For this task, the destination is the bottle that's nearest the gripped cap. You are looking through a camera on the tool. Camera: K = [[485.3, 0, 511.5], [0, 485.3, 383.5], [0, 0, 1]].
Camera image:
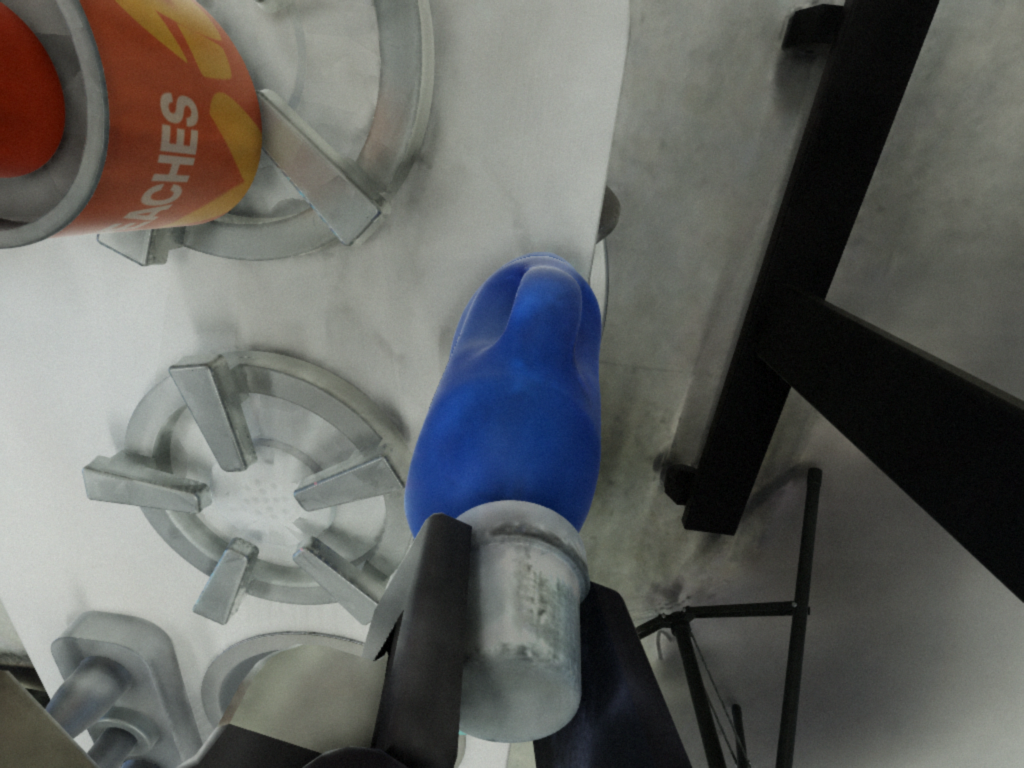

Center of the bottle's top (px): (492, 536)
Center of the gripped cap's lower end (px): (511, 557)
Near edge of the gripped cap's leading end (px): (520, 499)
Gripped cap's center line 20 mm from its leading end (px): (507, 668)
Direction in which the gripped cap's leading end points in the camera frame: [0.03, -0.43, 0.90]
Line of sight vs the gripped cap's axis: 45.1 degrees
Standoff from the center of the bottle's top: 4.1 mm
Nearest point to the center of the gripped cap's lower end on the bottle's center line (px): (489, 553)
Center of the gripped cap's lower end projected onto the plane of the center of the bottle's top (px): (513, 540)
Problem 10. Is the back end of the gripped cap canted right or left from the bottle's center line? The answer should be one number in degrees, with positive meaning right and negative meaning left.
3.2
